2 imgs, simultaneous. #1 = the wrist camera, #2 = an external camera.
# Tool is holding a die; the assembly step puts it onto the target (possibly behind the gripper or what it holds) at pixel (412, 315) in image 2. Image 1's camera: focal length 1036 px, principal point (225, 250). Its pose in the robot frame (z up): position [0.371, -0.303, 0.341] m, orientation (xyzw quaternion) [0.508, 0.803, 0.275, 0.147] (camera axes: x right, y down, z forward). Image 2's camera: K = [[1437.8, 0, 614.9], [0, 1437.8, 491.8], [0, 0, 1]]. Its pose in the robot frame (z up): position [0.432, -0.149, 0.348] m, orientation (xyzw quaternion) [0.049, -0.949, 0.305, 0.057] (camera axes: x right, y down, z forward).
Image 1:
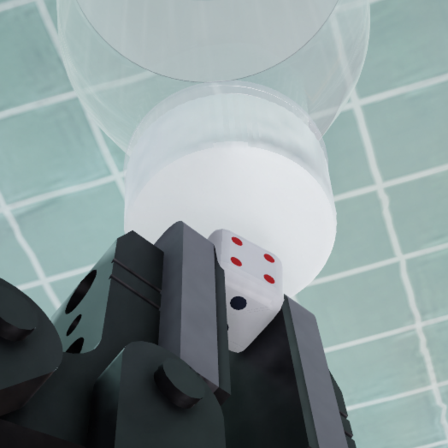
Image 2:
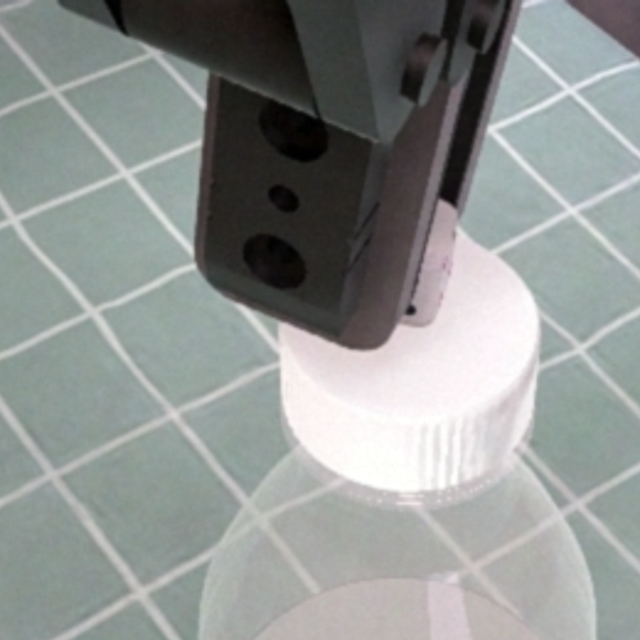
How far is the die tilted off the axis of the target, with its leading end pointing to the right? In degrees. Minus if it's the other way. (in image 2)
-2.7
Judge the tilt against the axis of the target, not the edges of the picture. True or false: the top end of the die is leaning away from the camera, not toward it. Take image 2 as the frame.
True
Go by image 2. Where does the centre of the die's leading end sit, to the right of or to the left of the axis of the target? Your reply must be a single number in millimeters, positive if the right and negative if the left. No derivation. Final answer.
-2.2
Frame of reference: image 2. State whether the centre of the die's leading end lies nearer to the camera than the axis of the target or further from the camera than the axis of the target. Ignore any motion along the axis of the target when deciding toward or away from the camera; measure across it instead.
Nearer
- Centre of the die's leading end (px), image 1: (231, 267)
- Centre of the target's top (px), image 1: (231, 237)
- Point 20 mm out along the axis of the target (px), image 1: (238, 330)
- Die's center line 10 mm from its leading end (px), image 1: (229, 309)
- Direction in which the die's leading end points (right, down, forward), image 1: [0.03, -0.53, 0.85]
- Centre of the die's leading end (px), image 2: (393, 294)
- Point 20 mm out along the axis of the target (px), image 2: (416, 185)
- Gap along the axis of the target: 3.9 mm
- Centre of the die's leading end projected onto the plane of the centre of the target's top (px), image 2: (392, 318)
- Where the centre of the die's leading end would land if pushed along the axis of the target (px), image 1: (230, 250)
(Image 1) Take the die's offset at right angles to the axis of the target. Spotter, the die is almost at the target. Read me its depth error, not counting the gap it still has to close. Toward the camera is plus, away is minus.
-2.3 mm
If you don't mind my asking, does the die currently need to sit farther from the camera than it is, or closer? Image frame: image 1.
closer
